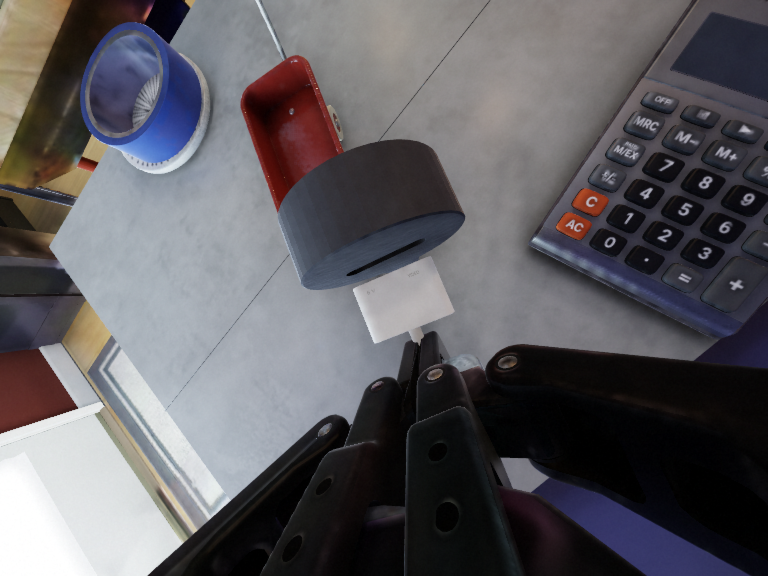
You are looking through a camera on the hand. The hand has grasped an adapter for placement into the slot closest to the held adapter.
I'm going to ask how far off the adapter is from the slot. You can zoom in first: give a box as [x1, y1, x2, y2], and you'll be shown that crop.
[300, 230, 440, 370]
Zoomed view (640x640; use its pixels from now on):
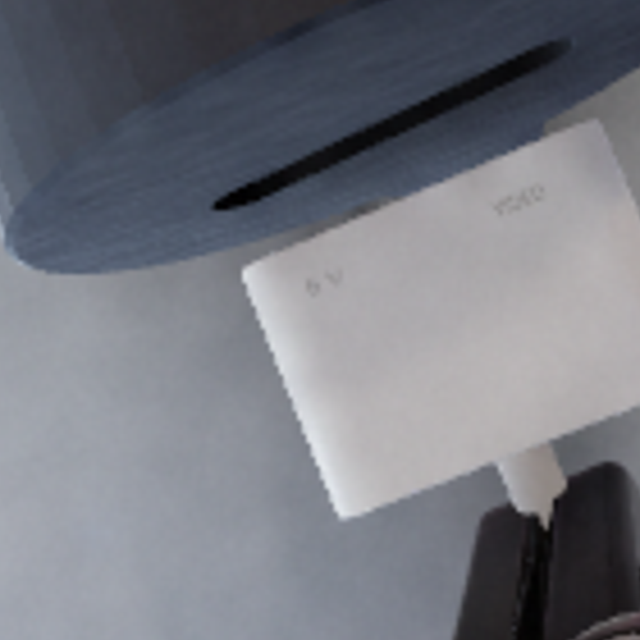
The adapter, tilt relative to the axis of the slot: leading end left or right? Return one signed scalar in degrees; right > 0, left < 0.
0
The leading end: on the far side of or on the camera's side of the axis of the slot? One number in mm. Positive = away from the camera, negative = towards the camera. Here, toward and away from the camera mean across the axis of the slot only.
2.4
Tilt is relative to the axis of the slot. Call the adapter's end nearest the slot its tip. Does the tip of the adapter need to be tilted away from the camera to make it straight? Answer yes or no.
yes
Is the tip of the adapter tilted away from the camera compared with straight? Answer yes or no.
no
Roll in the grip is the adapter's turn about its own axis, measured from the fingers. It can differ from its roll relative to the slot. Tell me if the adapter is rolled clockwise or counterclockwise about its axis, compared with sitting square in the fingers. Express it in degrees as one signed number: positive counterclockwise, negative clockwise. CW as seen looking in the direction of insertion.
-8
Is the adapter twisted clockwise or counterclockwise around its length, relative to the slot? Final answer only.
Clockwise
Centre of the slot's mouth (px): (387, 129)
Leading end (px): (416, 197)
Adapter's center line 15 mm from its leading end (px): (475, 340)
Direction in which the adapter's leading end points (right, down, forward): [-0.38, -0.92, 0.08]
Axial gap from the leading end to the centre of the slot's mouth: 6.9 mm
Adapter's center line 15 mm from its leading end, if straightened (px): (475, 340)
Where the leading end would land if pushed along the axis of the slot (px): (390, 133)
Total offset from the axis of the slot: 2.4 mm
